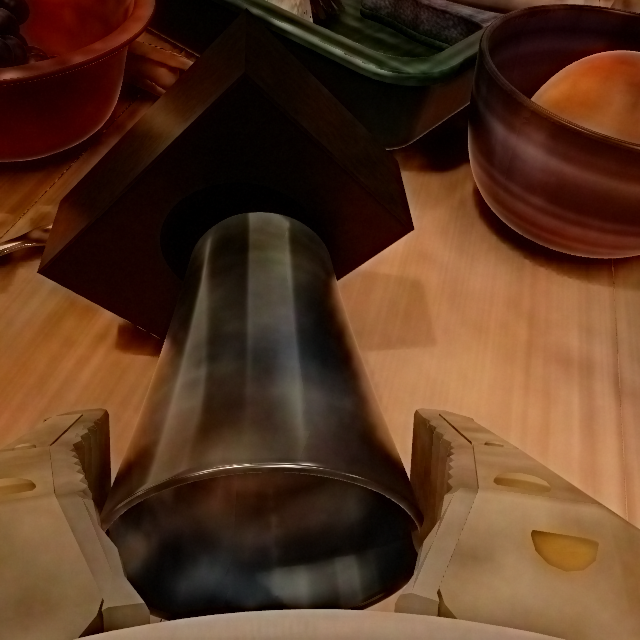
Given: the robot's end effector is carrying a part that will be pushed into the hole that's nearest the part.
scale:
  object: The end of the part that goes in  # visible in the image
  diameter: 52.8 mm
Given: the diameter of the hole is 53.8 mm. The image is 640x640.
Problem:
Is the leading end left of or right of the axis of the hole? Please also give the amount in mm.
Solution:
Right, 7.1 mm
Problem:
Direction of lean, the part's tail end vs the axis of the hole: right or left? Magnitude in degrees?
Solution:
Left, 0.5 degrees
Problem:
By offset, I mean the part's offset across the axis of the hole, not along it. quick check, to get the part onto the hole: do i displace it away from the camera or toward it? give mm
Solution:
toward the camera, 5.3 mm
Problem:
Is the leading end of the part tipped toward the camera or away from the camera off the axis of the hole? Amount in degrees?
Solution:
Away, 6.1 degrees
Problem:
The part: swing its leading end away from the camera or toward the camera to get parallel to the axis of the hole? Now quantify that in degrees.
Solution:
Toward, 6.1 degrees
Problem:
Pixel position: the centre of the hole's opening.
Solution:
(240, 247)
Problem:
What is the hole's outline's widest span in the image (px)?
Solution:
159 px
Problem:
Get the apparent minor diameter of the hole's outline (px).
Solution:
117 px
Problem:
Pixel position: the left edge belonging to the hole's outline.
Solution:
(160, 245)
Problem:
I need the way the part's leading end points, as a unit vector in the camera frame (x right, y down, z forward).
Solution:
[-0.06, -0.68, 0.73]
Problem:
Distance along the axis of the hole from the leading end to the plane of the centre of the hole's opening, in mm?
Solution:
4.3 mm
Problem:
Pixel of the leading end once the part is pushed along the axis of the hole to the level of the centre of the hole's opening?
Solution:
(261, 258)
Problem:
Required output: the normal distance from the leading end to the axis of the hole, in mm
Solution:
8.9 mm
